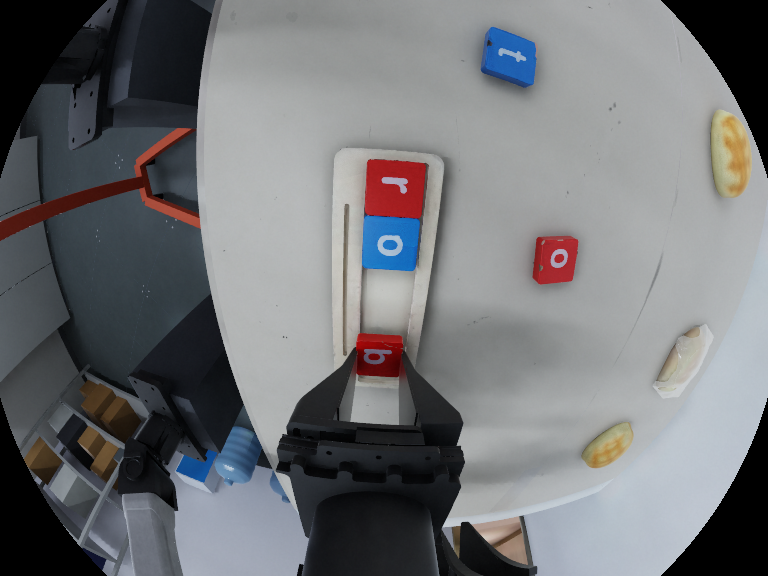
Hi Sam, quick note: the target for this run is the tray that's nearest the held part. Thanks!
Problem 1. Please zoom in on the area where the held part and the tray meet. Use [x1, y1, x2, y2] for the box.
[270, 210, 520, 460]
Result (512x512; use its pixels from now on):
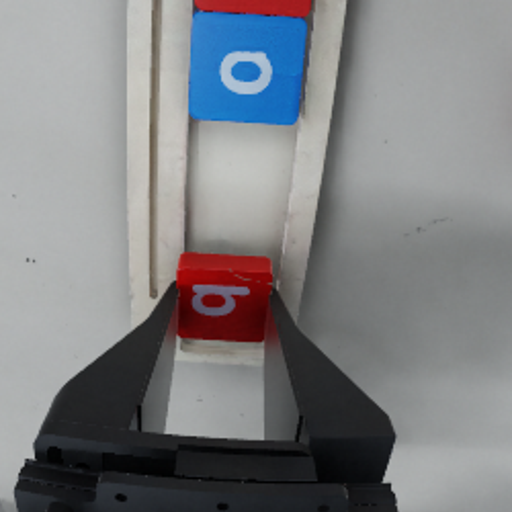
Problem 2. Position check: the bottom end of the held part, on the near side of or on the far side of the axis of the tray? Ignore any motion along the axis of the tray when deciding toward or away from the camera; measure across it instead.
far side
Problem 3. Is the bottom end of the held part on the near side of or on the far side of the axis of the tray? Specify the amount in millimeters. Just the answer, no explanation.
far side, 17 mm
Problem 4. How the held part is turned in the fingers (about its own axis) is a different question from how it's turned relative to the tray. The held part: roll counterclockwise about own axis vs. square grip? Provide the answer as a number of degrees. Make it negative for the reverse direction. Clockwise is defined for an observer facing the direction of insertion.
+1
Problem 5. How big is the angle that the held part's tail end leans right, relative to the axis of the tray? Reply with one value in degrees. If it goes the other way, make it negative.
0
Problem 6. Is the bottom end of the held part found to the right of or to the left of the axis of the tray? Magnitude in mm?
left, 3 mm
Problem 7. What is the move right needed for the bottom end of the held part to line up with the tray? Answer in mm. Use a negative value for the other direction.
+3
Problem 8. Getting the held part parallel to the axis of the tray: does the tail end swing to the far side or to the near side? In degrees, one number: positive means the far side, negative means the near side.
+1
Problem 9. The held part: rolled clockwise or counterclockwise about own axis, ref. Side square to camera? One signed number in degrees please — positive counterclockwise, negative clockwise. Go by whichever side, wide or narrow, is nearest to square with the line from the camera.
-1
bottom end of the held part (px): [223, 290]
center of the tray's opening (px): [233, 248]
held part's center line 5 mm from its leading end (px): [223, 299]
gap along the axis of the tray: 2 mm
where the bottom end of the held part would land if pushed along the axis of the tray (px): [223, 287]
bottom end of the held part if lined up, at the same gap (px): [233, 252]
